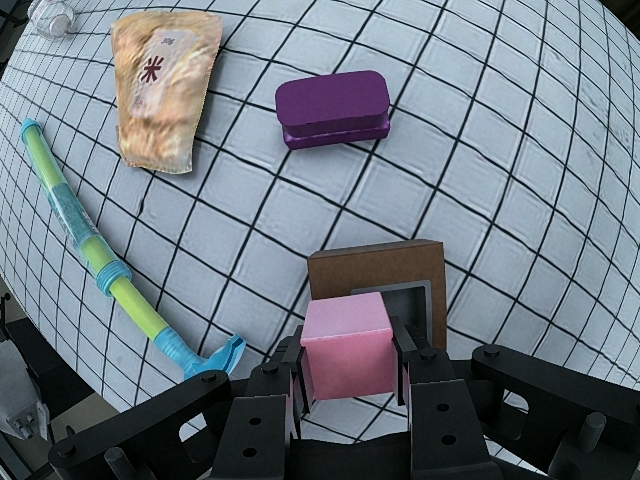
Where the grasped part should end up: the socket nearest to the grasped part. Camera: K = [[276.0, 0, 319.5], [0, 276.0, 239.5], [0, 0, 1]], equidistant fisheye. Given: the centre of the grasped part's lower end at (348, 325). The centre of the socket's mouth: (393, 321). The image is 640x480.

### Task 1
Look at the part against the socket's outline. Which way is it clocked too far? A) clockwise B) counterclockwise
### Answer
B
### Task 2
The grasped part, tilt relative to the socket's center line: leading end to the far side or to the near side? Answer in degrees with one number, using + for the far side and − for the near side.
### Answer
-11
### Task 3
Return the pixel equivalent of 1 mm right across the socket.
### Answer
2.0
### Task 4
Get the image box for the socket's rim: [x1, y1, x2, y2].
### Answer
[357, 285, 427, 355]
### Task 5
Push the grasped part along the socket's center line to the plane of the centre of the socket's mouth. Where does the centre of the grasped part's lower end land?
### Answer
(348, 321)
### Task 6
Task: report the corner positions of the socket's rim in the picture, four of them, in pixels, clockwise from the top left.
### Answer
(357, 294), (425, 285), (427, 346), (362, 355)
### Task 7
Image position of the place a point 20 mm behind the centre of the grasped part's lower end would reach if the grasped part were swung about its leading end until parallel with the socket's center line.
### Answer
(348, 342)
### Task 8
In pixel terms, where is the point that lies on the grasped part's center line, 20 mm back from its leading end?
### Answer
(350, 350)
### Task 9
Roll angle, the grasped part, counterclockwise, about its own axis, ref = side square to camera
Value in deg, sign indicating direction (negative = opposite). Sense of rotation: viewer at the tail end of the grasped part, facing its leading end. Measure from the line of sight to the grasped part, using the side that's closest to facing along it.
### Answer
4
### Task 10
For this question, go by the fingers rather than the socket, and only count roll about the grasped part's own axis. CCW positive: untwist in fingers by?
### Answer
-2°
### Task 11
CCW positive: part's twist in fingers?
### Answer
+2°
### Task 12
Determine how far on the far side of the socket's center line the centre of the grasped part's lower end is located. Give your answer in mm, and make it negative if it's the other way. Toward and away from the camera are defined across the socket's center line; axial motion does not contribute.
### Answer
-6
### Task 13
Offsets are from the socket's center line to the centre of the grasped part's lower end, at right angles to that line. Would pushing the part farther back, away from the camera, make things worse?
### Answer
No
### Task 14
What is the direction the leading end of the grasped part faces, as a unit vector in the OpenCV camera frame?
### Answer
[0.06, -0.24, 0.97]
